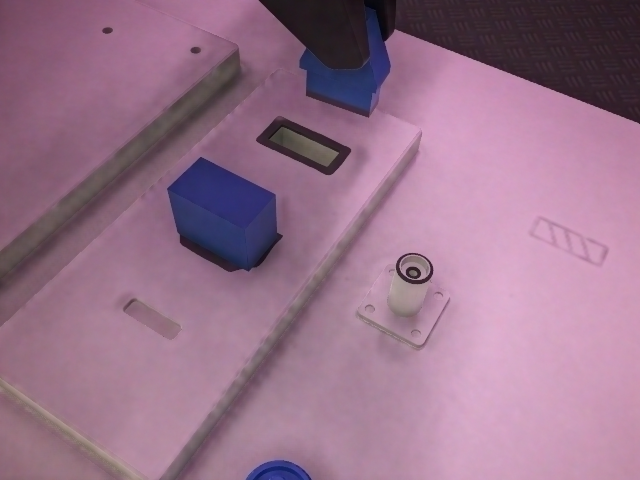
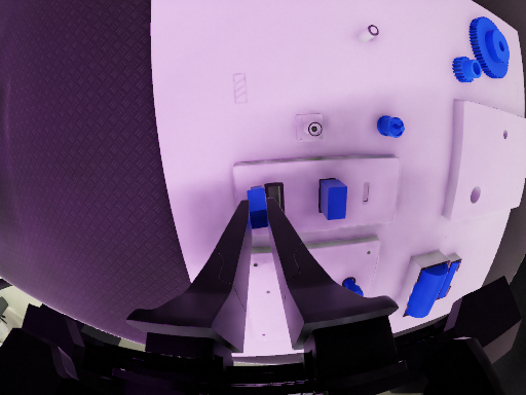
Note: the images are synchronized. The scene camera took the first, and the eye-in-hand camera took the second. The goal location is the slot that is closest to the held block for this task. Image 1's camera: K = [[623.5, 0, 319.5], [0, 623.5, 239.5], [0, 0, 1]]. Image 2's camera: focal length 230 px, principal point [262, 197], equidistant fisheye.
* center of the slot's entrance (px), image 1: [303, 144]
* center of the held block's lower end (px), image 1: [341, 99]
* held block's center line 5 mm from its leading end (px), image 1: [343, 84]
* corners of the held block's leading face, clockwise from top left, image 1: [316, 82], [378, 103], [368, 117], [305, 95]
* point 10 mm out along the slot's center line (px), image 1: [304, 117]
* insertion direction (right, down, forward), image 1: [-0.05, 0.60, 0.80]
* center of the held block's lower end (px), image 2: [258, 200]
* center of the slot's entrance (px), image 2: [274, 200]
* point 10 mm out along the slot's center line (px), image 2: [275, 206]
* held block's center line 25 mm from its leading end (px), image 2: [259, 218]
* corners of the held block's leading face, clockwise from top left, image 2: [250, 187], [261, 185], [266, 213], [256, 215]
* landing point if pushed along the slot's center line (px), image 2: [258, 194]
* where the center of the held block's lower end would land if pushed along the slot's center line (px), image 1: [338, 131]
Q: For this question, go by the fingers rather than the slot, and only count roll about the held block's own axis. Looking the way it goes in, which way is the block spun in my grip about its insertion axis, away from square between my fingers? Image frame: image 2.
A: Counterclockwise
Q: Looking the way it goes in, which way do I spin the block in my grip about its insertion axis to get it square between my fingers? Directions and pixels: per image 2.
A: Clockwise
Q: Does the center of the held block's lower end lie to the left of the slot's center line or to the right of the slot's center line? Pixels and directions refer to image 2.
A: left
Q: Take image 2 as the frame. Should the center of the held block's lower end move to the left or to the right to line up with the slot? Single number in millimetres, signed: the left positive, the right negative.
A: -9.8
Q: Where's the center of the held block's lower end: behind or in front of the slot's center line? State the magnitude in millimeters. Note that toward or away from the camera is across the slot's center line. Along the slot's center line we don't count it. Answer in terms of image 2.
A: in front, 5.6 mm
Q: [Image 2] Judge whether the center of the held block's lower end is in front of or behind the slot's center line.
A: in front
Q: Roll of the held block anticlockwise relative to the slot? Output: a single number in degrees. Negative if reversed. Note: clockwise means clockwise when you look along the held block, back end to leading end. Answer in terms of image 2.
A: 6
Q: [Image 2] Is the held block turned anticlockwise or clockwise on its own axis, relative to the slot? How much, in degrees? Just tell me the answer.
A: anticlockwise, 6°
